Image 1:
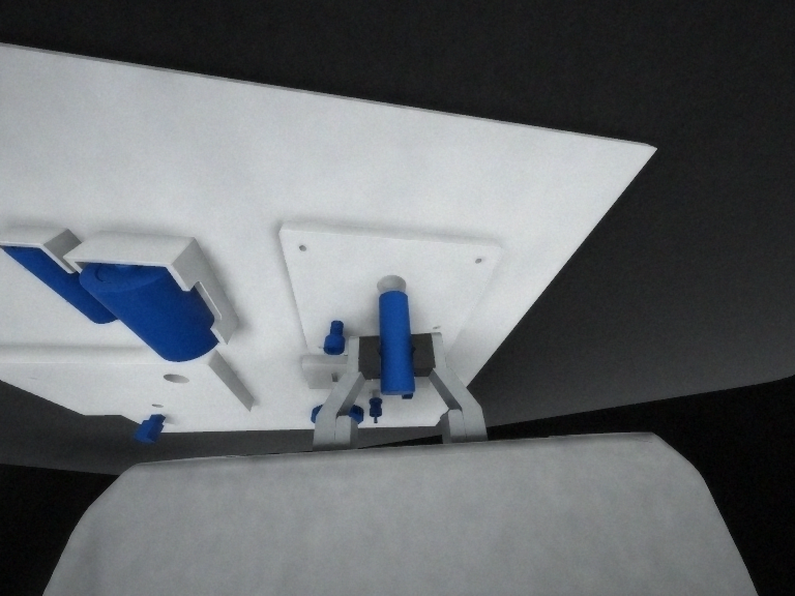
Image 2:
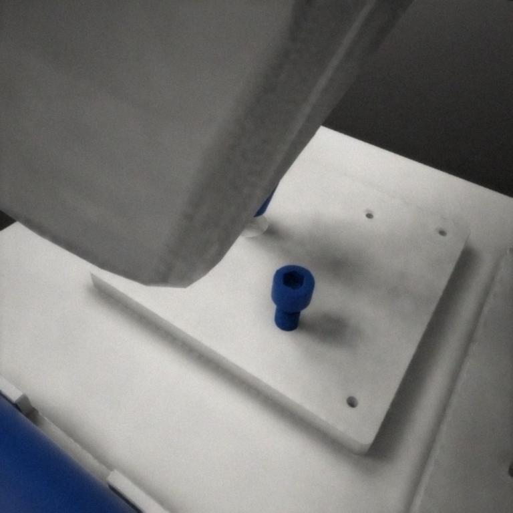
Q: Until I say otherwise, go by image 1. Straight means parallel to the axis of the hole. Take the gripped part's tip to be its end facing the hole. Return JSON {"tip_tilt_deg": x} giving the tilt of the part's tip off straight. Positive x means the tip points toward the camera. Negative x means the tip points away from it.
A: {"tip_tilt_deg": 15}
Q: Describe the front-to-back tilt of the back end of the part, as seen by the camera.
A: Leaning away from the camera
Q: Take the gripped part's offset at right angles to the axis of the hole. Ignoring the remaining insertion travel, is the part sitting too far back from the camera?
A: No.
